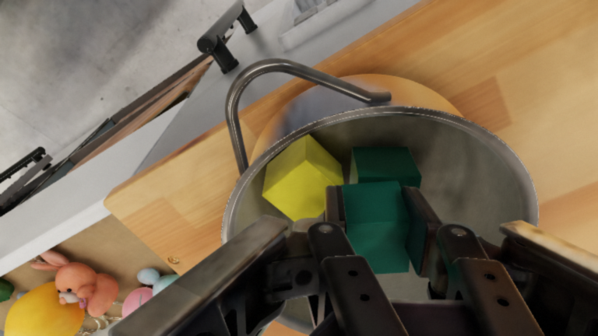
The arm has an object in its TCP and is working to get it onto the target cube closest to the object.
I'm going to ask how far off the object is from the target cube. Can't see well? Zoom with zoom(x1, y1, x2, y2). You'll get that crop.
zoom(270, 110, 470, 310)
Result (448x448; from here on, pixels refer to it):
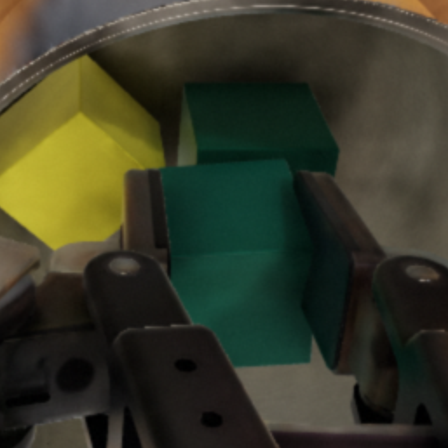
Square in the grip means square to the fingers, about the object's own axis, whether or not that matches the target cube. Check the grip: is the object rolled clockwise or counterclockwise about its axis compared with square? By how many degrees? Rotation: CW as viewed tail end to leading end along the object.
counterclockwise, 7°
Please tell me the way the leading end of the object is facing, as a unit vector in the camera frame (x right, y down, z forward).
[0.02, -0.52, 0.85]
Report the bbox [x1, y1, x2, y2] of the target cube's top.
[187, 148, 341, 258]
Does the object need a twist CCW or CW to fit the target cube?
It needs a 5° twist CW.
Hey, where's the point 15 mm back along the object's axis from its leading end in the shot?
[224, 263]
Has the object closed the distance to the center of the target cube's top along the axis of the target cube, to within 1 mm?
yes
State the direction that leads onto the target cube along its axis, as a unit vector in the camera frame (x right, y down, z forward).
[0.01, -0.53, 0.85]
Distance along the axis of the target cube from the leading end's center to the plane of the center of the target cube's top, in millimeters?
1 mm
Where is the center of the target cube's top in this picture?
[261, 205]
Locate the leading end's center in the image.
[214, 218]
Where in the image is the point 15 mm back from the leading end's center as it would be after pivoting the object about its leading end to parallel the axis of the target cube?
[224, 264]
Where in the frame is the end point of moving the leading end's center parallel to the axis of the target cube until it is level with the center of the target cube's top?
[214, 216]
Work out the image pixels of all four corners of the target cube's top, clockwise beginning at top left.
[197, 148], [341, 148], [320, 258], [187, 258]
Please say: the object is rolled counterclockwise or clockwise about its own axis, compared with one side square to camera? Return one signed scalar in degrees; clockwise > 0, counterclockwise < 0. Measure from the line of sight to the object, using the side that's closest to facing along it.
9
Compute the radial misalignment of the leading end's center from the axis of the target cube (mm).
10 mm
